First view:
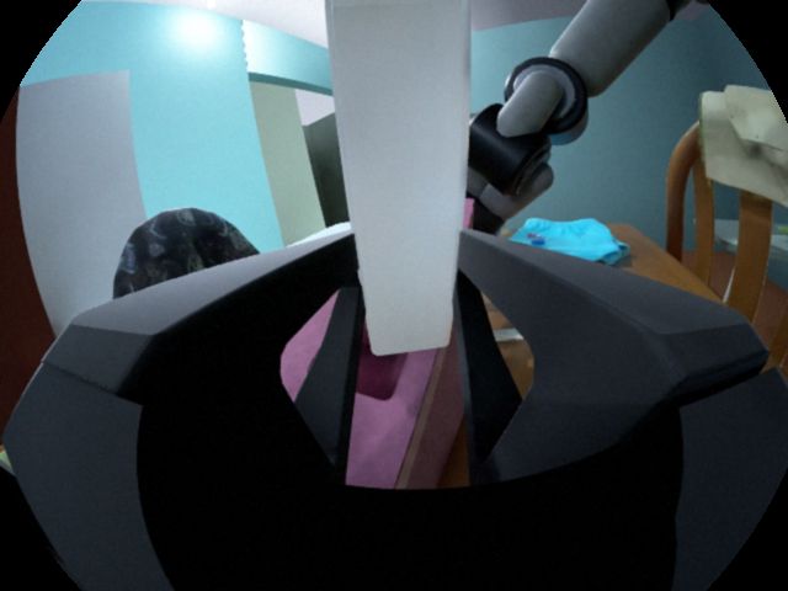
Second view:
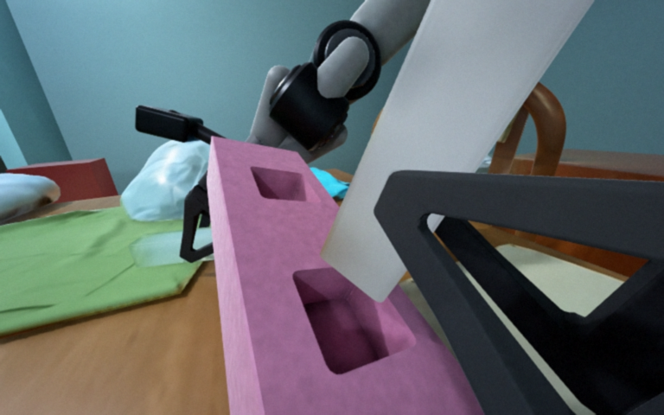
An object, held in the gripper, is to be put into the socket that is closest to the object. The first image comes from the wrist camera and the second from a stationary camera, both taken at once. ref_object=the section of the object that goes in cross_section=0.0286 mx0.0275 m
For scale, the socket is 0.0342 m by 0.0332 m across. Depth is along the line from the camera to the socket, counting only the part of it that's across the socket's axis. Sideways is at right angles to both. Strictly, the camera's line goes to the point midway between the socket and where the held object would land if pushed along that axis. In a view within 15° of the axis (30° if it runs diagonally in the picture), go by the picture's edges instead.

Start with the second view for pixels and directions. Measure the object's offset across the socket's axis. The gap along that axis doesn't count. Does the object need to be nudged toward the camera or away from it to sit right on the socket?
Toward it
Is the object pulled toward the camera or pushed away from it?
pushed
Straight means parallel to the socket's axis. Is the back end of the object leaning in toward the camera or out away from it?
away
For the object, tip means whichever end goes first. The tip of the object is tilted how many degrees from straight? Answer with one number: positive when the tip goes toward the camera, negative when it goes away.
+1.6°
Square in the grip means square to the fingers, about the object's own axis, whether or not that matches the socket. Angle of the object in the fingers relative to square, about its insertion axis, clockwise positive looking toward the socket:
-10.8°
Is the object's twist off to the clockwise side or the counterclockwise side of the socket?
counterclockwise
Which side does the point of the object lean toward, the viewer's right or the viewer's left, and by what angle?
The viewer's right, 1.7°
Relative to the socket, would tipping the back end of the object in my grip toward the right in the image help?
Yes
